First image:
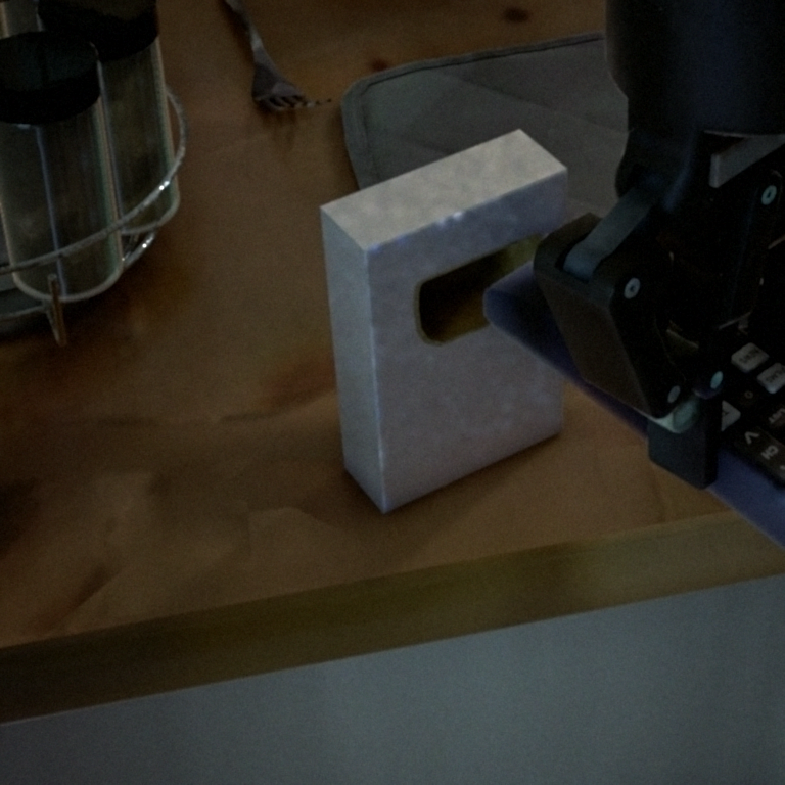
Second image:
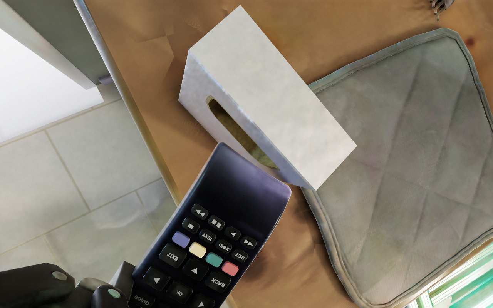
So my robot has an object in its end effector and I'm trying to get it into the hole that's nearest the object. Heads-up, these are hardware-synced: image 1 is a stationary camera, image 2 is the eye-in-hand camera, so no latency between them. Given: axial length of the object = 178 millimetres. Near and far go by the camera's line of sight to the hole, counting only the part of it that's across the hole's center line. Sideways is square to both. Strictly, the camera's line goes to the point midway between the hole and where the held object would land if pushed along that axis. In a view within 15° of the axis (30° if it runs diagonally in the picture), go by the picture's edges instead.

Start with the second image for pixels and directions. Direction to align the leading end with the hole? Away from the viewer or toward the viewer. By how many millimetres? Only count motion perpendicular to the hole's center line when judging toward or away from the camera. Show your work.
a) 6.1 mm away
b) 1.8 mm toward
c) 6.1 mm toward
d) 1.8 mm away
The second image: leading end at (256, 163), hole at (239, 134)
The first image: leading end at (526, 271), hole at (478, 293)
Let g be the gap along the axis, d the offset away from the second image's camera, and s the offset downward in the second image
s ≈ 16.3 mm
In the second image it looks 3.8 mm out along the axis: 0.98 g + 0.2 d - 0.01 s = 3.8
In the first image it looks 6.3 mm out along the axis: 0.75 g + 0.61 d + 0.25 s = 6.3
Solving: g = 4.4 mm, d = -1.8 mm
So: d
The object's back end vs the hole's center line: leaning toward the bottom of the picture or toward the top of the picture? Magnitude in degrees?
Down, 10°
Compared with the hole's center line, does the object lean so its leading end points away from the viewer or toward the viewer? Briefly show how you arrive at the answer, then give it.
If it were straight, the object would be seen about 80° from end-on
It's seen about 91° from end-on
Its back end leans 91 - 80 = 11° away from the viewer, so its leading end points toward the viewer
So: Toward
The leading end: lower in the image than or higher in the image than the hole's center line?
Lower
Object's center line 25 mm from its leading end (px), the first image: (583, 314)
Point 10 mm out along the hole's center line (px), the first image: (495, 310)
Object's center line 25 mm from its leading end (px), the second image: (227, 204)
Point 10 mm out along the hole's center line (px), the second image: (225, 148)
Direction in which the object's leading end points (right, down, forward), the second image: [0.57, -0.82, 0.00]
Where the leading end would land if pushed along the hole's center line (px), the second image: (262, 157)
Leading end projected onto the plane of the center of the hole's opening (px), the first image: (519, 264)
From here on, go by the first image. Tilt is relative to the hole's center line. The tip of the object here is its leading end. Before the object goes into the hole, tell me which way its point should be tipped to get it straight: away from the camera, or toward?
Away
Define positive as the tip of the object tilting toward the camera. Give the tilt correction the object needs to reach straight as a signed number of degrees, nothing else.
-13
